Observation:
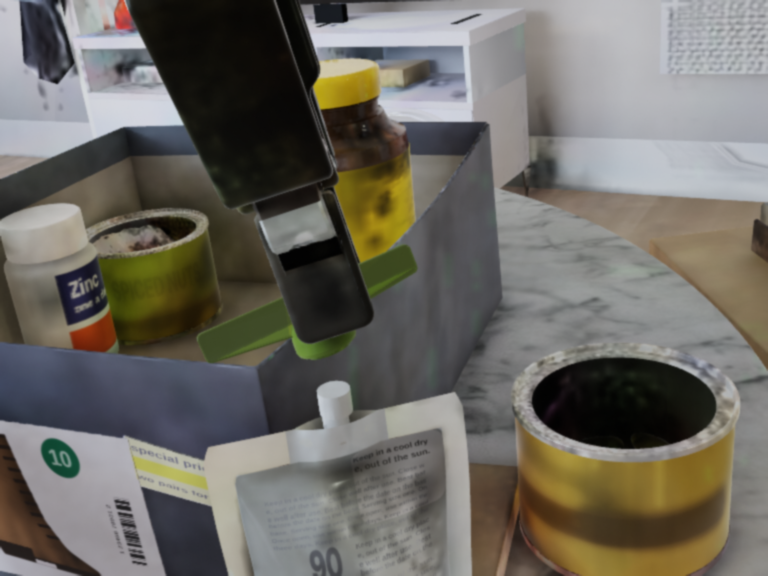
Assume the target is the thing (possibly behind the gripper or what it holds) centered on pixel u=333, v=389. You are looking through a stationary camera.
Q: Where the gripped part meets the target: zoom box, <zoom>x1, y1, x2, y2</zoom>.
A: <zoom>280, 310, 380, 410</zoom>
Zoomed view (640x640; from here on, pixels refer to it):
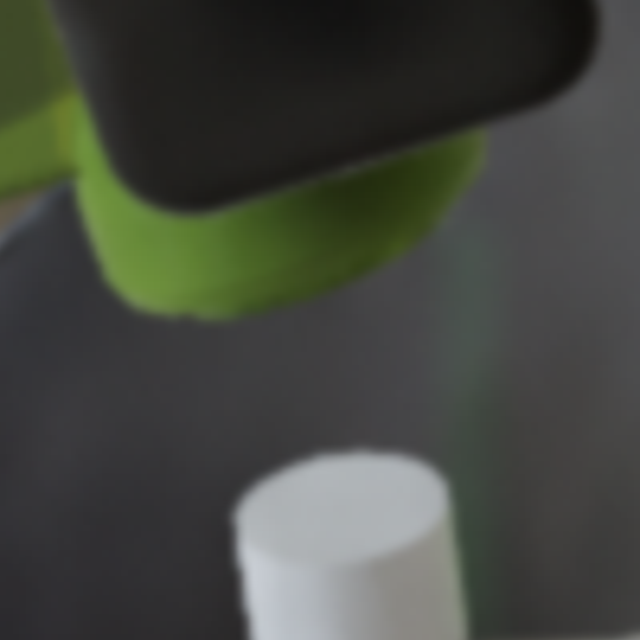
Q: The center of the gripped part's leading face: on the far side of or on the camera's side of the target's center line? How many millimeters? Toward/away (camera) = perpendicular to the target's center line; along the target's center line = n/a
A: 0 mm
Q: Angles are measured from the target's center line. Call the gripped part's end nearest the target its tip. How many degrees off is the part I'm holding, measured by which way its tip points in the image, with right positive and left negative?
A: 14°
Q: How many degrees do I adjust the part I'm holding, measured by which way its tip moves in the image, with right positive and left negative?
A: -14°
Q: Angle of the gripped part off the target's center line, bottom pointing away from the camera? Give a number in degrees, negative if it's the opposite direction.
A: -10
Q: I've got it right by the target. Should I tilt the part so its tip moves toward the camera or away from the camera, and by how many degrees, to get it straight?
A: Tip away from the camera, 10°
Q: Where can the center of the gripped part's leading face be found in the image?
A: (318, 252)
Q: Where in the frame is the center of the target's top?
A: (341, 507)
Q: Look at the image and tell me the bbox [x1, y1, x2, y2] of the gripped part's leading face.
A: [139, 164, 495, 342]
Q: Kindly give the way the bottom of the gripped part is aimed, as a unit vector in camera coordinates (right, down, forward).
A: [0.35, 0.91, 0.24]
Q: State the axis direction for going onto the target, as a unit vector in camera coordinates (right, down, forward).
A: [0.10, 0.91, 0.40]
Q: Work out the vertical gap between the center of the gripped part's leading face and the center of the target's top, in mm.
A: 13
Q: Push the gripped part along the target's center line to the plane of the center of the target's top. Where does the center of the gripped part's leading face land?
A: (353, 505)
